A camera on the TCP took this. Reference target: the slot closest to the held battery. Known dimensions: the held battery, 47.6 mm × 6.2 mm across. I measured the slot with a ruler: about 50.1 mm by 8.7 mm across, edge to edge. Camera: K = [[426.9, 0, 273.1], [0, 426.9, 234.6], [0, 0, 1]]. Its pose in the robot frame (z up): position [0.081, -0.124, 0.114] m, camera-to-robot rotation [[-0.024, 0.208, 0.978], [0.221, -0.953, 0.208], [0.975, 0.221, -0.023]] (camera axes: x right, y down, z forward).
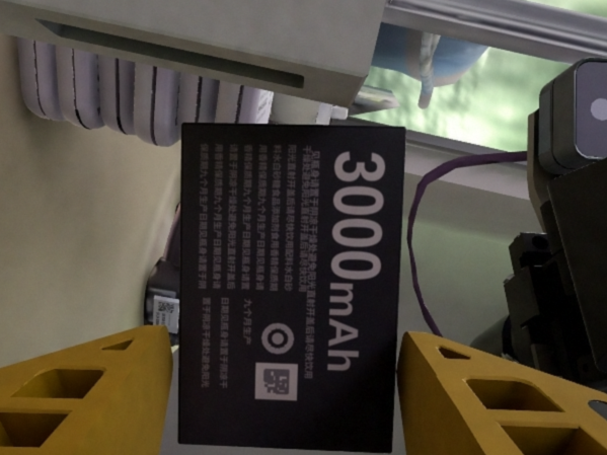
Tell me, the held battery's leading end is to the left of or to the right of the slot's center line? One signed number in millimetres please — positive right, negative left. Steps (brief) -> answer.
Leading end at (292, 125), slot at (173, 54)
Gap along the axis ≈ 5.8 mm
Pushed straight in, it lands at (298, 99)
Its miss has a component of 131.2 px right
Scale that way ≈ 5.02 px/mm
Offset = 131.2 / 5.02 = 26.1 mm
Final answer: 26.1

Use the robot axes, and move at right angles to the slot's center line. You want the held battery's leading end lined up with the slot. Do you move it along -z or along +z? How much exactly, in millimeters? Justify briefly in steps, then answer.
Move right ≈ -26.2 mm, along [0.17, 0.05, 0.98]
Move to the far side ≈ -8.2 mm, along [0.94, 0.28, -0.17]
z: -26.2 × 0.98 + -8.2 × -0.17 = -24.3 mm
Final answer: -z, 24.3 mm

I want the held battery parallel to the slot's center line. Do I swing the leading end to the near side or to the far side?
near side

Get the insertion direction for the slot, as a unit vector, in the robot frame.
[-0.28, 0.96, 0.00]

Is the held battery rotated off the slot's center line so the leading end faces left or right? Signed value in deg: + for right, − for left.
-11

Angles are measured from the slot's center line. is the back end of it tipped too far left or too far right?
right

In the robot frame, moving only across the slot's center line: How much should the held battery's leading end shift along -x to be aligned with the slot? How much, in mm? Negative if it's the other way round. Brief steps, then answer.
Move right ≈ -26.2 mm, along [0.17, 0.05, 0.98]
Move to the far side ≈ -8.2 mm, along [0.94, 0.28, -0.17]
x: -26.2 × 0.17 + -8.2 × 0.94 = -12.2 mm
Final answer: 12.2

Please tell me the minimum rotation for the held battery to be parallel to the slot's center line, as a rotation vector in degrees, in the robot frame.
[11, 3, 0]

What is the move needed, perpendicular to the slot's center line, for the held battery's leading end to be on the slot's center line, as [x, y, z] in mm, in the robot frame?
[-12.1, -3.6, -24.3]

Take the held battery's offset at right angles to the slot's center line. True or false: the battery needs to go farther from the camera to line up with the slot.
False

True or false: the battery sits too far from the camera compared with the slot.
True

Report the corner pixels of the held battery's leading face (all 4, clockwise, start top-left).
(180, 120), (407, 125), (399, 130), (187, 126)

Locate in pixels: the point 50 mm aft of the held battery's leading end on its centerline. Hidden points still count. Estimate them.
(286, 351)

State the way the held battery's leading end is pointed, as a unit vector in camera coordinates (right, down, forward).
[0.03, -1.00, -0.06]

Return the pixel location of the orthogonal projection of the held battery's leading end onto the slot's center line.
(167, 85)

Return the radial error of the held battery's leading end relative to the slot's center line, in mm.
27.4 mm
